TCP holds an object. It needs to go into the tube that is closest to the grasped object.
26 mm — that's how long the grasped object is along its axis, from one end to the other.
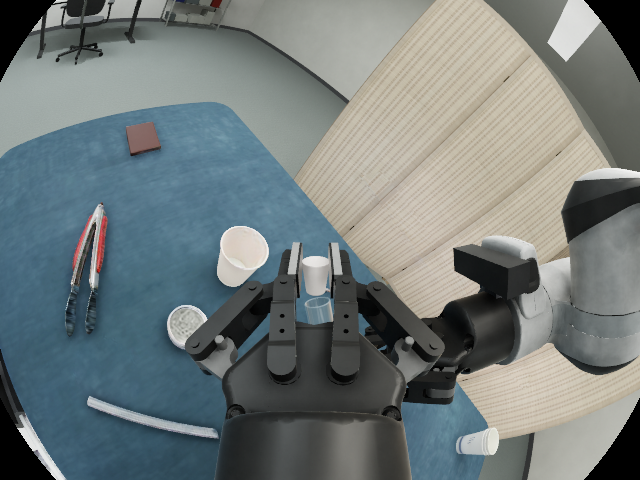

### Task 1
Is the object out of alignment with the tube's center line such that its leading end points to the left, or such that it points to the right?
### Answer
left

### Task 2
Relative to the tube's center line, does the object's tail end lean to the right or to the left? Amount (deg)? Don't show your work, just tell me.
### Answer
right, 10°

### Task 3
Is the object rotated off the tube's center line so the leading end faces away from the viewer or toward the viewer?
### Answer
away

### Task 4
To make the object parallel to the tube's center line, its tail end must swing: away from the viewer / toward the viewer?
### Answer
away
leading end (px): [315, 291]
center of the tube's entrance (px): [317, 301]
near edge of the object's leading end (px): [316, 296]
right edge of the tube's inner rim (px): [328, 299]
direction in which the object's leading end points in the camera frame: [-0.01, 0.95, 0.30]
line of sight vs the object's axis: 61°
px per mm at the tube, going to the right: 1.3
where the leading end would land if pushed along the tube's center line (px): [317, 301]
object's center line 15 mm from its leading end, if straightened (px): [312, 273]
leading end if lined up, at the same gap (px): [315, 291]
